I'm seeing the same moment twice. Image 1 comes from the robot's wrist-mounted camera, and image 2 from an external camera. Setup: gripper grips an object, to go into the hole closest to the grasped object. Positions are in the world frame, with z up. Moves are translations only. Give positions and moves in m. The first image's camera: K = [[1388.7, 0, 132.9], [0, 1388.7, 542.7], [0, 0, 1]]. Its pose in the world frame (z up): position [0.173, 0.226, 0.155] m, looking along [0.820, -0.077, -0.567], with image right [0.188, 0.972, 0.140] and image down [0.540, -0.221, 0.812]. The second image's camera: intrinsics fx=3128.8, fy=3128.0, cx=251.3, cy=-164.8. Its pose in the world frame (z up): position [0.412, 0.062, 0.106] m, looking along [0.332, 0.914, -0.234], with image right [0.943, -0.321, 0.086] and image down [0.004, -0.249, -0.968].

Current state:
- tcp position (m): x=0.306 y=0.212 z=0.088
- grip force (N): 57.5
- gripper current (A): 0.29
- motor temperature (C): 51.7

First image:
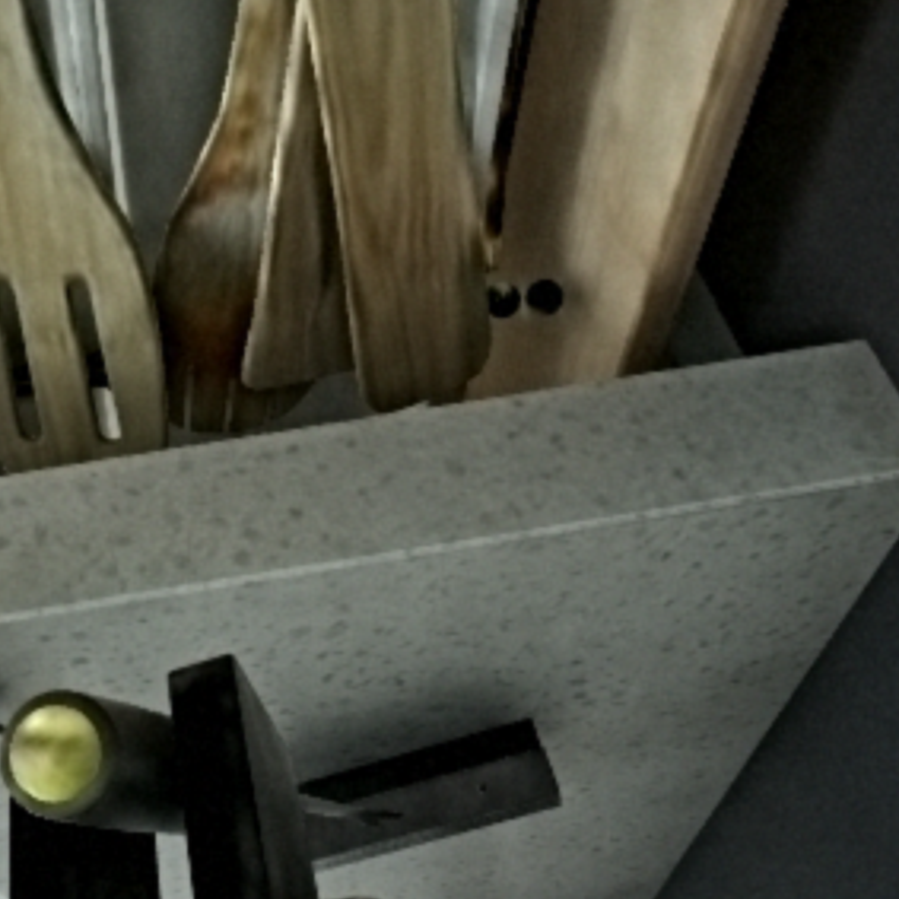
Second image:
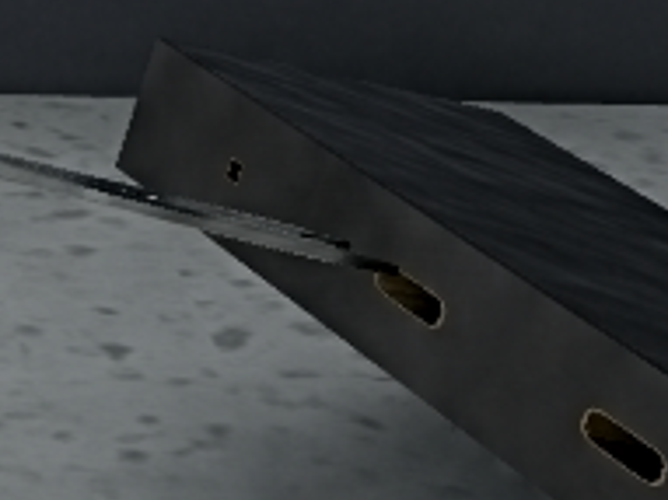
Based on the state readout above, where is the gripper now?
x=0.306 y=0.212 z=0.088

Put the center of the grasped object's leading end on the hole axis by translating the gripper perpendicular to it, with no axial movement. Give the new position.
x=0.306 y=0.210 z=0.087
